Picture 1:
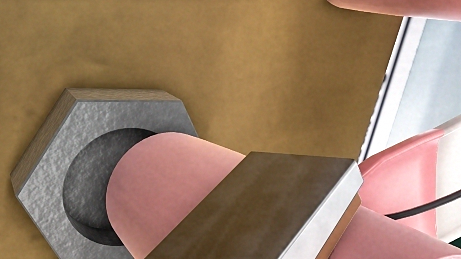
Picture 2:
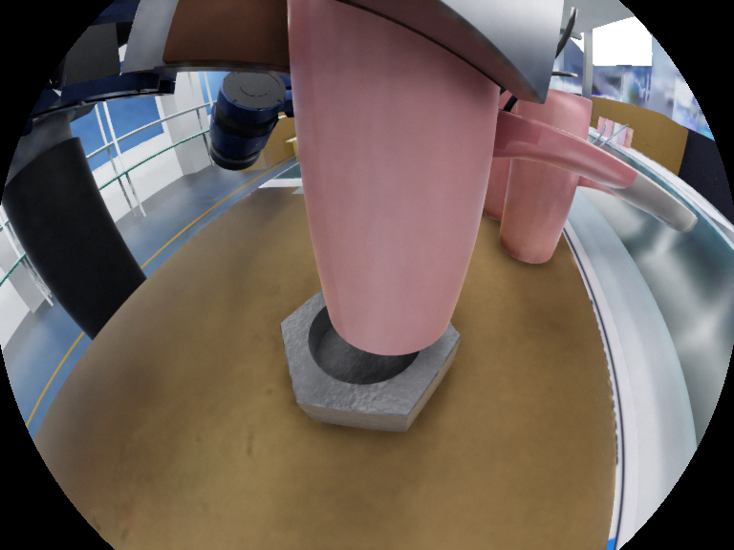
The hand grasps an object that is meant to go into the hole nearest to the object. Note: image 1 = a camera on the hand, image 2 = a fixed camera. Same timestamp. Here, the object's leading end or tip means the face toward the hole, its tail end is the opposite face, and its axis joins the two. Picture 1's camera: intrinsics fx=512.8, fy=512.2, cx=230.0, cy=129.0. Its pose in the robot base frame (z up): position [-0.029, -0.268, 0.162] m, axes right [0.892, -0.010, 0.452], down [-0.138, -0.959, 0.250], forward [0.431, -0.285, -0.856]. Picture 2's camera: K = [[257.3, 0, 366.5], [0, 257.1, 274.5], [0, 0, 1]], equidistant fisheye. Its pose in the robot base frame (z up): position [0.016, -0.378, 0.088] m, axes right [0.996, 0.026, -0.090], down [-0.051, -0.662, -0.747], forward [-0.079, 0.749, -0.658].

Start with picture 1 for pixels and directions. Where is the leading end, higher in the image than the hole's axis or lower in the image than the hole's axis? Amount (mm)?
Higher, 1.2 mm
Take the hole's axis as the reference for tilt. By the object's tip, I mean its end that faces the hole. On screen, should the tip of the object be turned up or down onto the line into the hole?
up
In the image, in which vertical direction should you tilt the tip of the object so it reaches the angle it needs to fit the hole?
Up
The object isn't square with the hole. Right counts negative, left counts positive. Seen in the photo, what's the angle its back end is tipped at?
-4°
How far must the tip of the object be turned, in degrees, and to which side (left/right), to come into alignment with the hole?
4 degrees, right
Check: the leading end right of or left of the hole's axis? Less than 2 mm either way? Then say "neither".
Right
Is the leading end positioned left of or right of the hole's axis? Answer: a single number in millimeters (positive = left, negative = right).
-8.4
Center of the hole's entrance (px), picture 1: x=127, y=188
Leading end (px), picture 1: x=165, y=191
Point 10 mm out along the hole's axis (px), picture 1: x=137, y=200
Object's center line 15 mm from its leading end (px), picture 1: x=187, y=208
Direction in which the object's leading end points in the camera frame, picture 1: [-0.51, -0.19, 0.84]
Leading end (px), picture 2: x=390, y=306
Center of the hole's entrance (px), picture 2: x=364, y=331
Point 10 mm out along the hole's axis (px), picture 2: x=361, y=311
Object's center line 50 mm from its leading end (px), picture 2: x=395, y=122
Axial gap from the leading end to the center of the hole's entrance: 10.4 mm
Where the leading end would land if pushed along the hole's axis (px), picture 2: x=390, y=327
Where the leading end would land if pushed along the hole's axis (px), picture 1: x=153, y=179
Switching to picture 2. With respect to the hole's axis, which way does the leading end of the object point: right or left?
Left
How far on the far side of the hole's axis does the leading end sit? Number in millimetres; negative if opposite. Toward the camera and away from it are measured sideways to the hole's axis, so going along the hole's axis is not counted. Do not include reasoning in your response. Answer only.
0.4
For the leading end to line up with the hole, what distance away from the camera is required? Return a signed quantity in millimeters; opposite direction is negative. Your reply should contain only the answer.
-0.4
